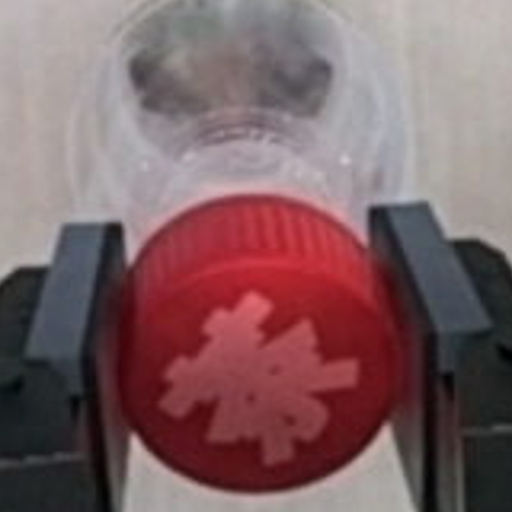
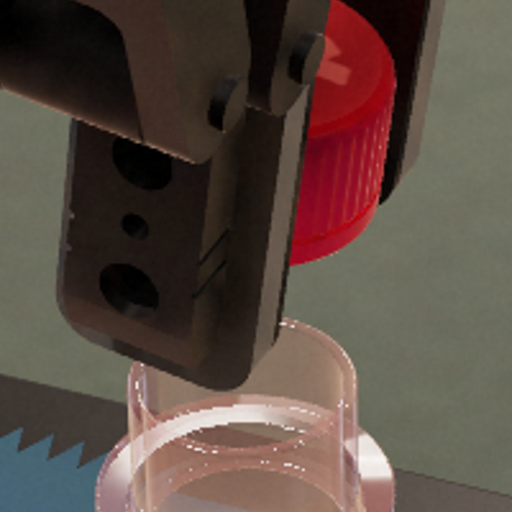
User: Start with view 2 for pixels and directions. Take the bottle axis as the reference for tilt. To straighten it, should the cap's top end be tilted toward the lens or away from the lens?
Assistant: Away from the lens, 3 degrees.
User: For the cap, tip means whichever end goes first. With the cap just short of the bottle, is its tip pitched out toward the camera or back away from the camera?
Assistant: Back away from the camera
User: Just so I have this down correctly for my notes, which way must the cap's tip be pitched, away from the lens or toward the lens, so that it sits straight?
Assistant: Toward
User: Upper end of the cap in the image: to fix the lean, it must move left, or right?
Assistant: left
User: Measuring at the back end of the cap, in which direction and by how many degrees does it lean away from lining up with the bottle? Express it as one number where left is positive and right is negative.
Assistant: -8°
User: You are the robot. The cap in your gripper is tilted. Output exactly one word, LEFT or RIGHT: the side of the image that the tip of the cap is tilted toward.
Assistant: LEFT
